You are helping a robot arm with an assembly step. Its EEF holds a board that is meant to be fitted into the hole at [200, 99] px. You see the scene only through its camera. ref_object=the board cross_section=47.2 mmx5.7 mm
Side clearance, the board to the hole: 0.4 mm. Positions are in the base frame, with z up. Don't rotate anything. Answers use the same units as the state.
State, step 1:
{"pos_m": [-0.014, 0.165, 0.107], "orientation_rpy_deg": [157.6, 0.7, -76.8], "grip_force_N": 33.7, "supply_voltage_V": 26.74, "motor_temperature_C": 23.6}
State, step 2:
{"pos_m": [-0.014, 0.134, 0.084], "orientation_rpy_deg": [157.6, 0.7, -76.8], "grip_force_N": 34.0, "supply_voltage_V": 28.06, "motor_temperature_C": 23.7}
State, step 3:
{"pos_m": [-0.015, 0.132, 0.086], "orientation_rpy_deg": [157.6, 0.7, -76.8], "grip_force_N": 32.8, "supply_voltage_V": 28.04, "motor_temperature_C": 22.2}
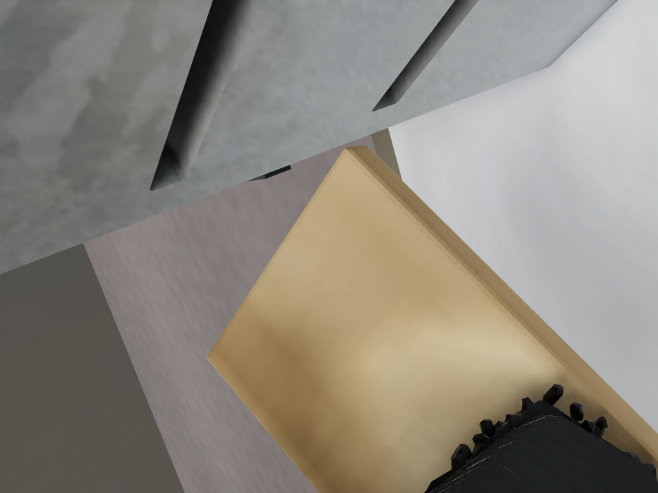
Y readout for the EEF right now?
0.132

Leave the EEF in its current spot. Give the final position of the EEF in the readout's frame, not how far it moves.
[-0.015, 0.132, 0.086]

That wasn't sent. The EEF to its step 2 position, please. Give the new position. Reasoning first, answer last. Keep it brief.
Now at [-0.015, 0.132, 0.086]
Move by [0.001, 0.002, -0.002]
x: -0.015 + 0.001 = -0.014
y: 0.132 + 0.002 = 0.134
z: 0.086 - 0.002 = 0.084
Answer: [-0.014, 0.134, 0.084]

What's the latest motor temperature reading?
22.2 C
